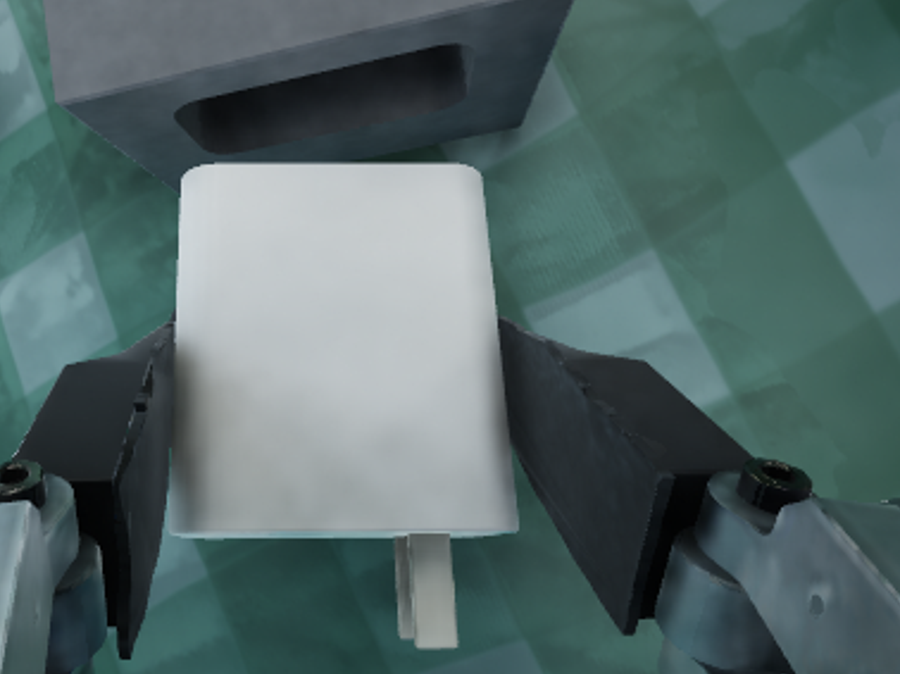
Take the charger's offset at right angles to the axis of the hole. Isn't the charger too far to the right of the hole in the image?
No
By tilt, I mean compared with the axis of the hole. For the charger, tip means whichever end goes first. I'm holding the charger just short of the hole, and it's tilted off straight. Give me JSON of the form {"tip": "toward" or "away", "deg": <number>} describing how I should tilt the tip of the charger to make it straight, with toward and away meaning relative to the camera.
{"tip": "toward", "deg": 14}
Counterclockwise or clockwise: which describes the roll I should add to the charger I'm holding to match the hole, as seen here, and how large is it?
Counterclockwise, 13°.
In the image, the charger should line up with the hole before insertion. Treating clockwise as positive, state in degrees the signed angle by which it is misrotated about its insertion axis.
+13°
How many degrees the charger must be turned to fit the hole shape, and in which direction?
13° counterclockwise
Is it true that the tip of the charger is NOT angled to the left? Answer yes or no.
yes
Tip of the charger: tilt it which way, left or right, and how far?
6° to the left
